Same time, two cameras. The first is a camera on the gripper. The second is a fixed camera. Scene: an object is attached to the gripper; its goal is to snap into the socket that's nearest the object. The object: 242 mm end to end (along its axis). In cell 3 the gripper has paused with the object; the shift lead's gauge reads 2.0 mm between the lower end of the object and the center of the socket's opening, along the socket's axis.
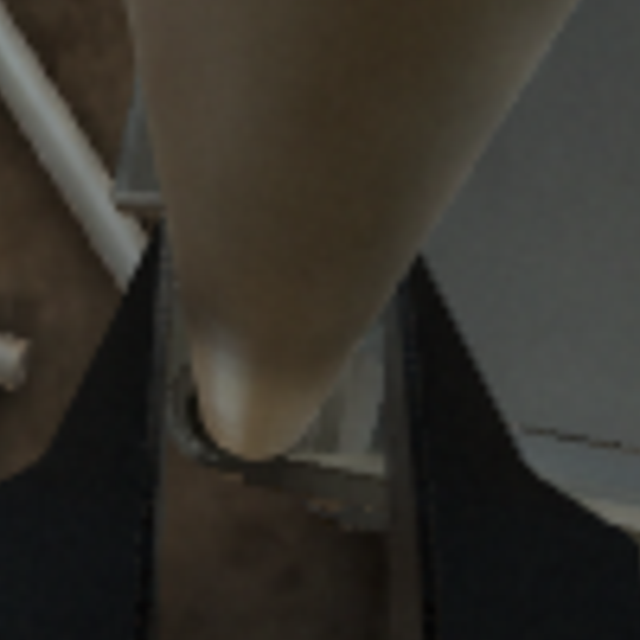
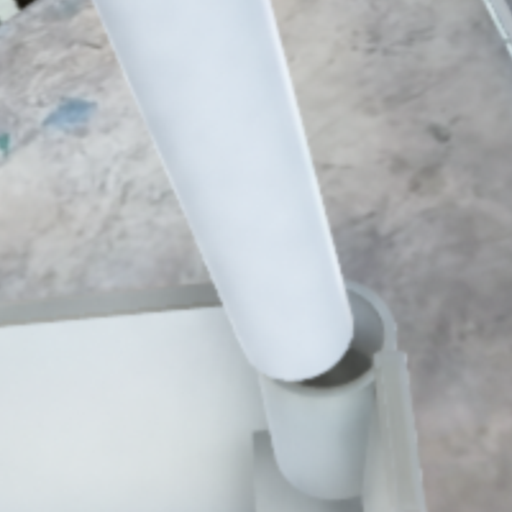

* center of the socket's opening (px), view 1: x=232, y=399
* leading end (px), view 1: x=256, y=401
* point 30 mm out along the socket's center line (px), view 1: x=205, y=378
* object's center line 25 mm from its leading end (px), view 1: x=259, y=385
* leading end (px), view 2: x=297, y=331
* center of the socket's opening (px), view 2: x=324, y=335
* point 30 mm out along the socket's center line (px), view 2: x=308, y=185
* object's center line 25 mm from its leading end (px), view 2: x=257, y=213
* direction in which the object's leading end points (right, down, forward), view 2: [0.15, 0.53, 0.83]
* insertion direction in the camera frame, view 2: [0.06, 0.56, 0.83]
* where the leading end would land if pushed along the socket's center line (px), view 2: x=298, y=339
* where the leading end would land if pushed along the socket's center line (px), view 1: x=258, y=402
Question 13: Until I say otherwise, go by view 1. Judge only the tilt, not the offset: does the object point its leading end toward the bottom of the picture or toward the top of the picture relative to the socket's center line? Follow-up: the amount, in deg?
0°
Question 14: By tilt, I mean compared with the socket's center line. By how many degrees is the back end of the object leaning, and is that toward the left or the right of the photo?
6°, toward the right.
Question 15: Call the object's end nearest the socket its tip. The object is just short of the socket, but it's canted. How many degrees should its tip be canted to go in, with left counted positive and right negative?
-6°
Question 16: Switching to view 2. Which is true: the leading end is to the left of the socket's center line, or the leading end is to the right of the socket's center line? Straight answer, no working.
left
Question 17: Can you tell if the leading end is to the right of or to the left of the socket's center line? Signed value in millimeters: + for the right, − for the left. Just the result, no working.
-3.3
